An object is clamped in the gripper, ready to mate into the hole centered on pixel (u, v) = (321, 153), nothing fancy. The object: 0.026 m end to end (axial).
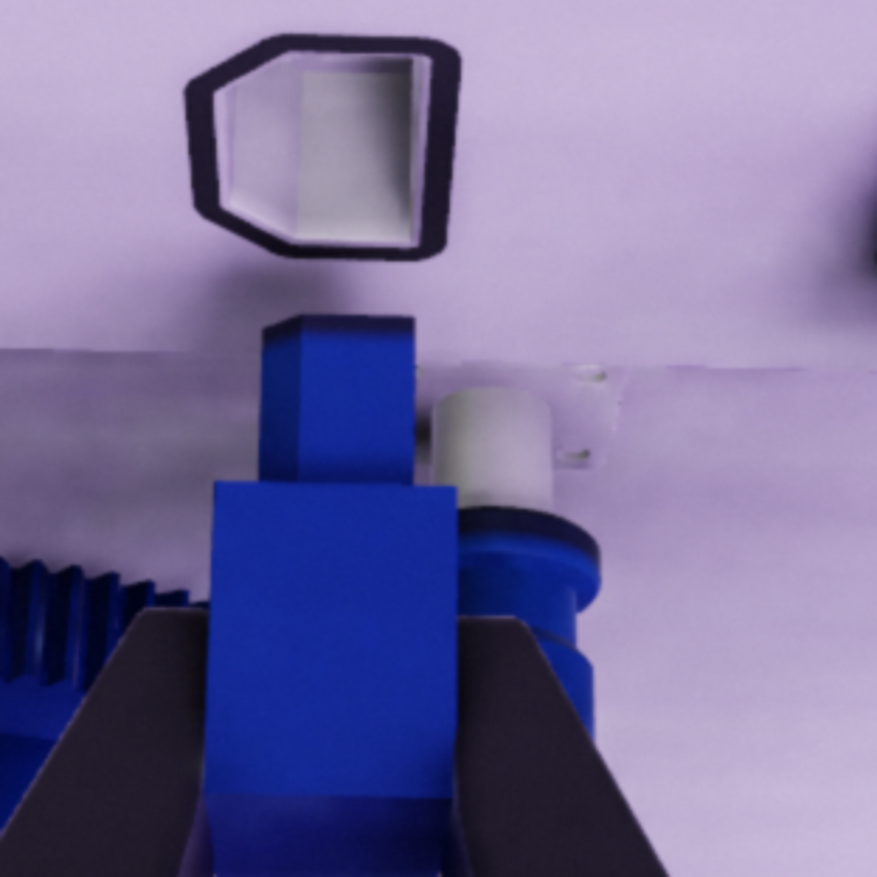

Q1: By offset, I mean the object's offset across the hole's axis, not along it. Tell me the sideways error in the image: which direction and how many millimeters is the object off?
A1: Right, 1.3 mm
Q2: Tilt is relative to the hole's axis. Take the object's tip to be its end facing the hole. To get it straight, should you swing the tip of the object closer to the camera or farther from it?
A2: farther
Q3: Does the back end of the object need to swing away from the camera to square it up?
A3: No
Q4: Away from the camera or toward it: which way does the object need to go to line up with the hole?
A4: toward
